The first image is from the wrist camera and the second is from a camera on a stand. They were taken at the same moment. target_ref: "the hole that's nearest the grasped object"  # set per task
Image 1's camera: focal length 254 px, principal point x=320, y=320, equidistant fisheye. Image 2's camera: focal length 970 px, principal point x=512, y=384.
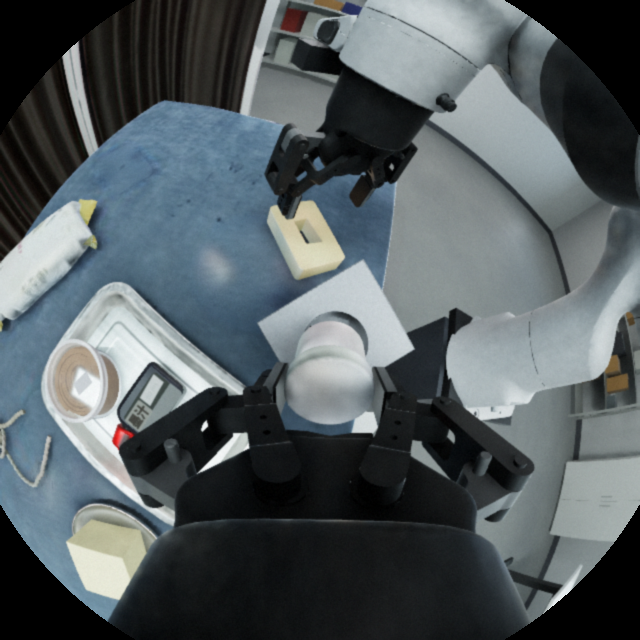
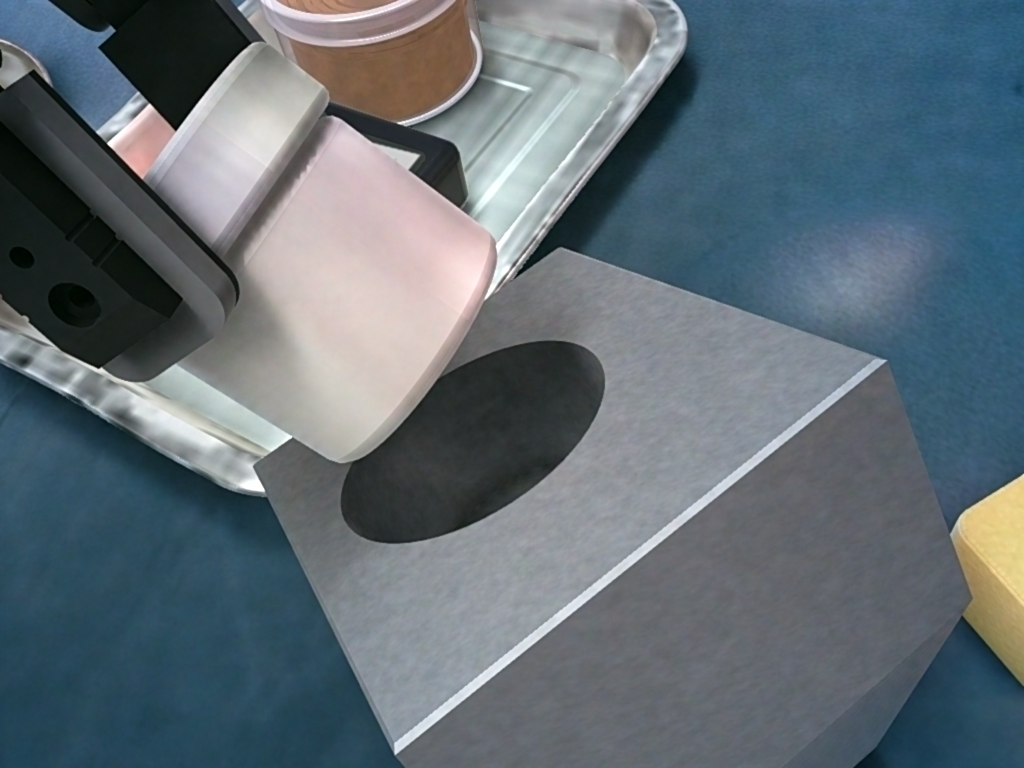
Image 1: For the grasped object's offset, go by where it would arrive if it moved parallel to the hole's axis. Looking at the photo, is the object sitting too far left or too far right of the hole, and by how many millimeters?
Too far left, 3 mm

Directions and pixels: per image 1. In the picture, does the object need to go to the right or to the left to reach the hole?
It needs to go to the right.

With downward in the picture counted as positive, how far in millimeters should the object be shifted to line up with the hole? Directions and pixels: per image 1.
-1 mm

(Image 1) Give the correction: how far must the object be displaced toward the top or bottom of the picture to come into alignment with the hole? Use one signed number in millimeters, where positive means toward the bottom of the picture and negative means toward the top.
-1 mm

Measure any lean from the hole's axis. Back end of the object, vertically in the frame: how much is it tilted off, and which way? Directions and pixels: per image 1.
23.9°, down

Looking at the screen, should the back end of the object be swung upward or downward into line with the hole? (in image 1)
upward
